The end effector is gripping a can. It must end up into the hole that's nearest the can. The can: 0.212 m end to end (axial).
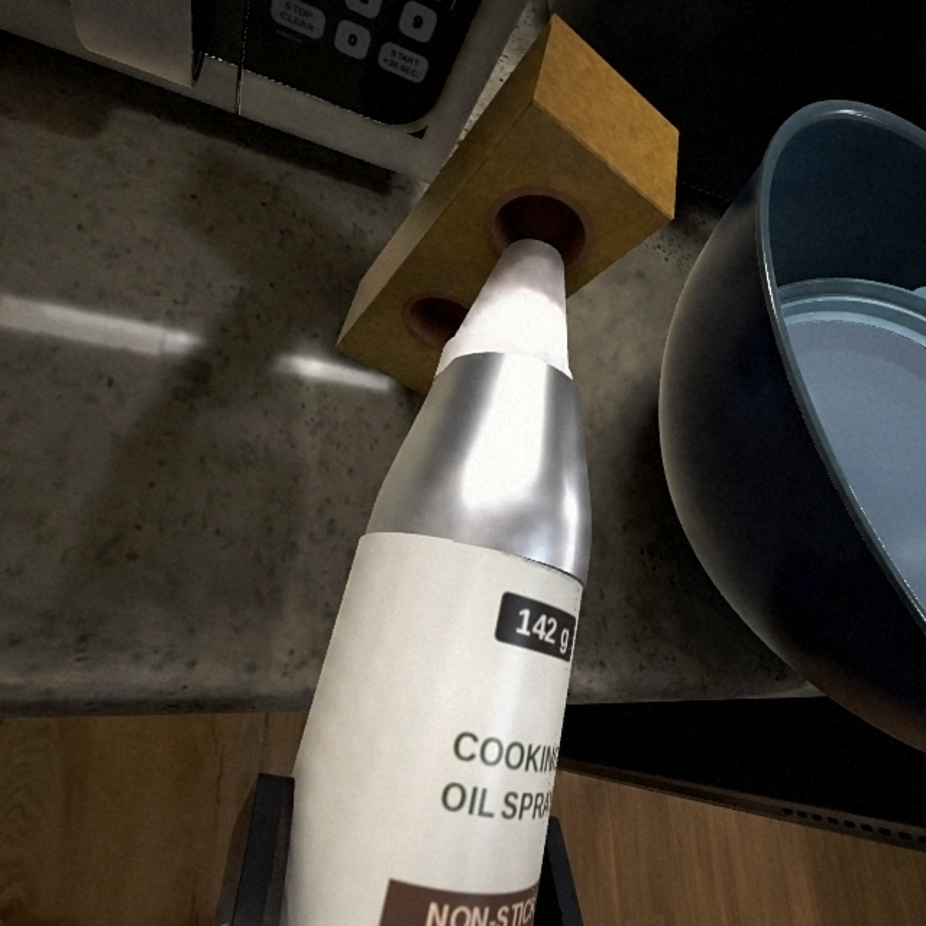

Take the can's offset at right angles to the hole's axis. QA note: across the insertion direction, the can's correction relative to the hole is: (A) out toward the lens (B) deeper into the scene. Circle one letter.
A
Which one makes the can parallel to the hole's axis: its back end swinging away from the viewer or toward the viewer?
toward
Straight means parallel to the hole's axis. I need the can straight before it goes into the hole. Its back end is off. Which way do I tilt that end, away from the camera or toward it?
Toward the camera.
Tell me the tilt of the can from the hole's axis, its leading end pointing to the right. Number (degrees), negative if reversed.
+1
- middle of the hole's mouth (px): [538, 235]
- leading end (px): [534, 255]
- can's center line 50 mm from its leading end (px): [500, 407]
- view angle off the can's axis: 49 deg
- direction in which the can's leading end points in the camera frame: [0.22, -0.92, 0.34]
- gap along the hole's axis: 6.3 mm
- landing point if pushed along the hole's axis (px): [537, 240]
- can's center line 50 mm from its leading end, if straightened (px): [504, 396]
